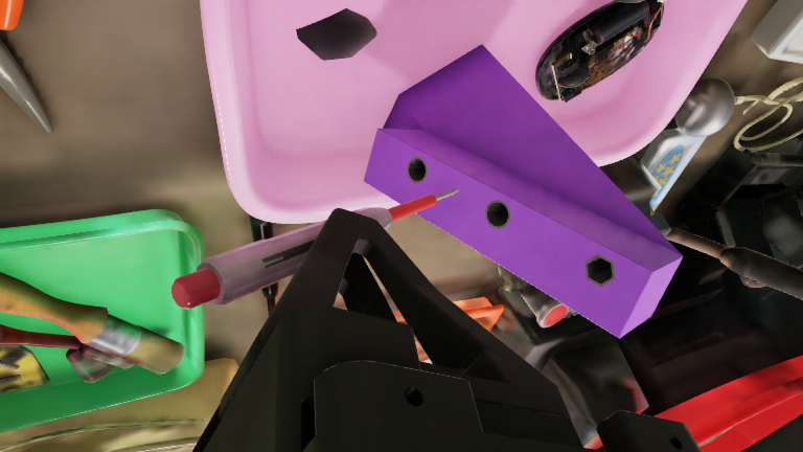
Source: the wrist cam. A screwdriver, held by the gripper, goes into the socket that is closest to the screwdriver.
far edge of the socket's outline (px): x=487, y=215
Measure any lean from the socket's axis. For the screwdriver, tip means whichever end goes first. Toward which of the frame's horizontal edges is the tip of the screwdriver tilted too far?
Toward the top edge
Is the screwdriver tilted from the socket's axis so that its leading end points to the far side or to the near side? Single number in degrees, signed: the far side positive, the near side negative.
+7
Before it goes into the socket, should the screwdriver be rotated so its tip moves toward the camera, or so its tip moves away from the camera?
It should be rotated so its tip moves toward the camera.
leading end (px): x=458, y=189
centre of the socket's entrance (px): x=497, y=214
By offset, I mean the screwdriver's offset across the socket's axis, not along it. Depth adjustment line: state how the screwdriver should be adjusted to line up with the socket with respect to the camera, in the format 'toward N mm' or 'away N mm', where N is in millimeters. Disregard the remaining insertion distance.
toward 9.6 mm
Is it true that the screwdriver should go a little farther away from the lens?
No
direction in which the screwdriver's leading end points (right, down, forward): [0.55, -0.23, 0.80]
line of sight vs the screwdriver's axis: 30°
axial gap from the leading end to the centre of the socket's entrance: 12.4 mm
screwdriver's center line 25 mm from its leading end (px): x=427, y=201
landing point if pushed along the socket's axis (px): x=475, y=188
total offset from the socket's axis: 15.6 mm
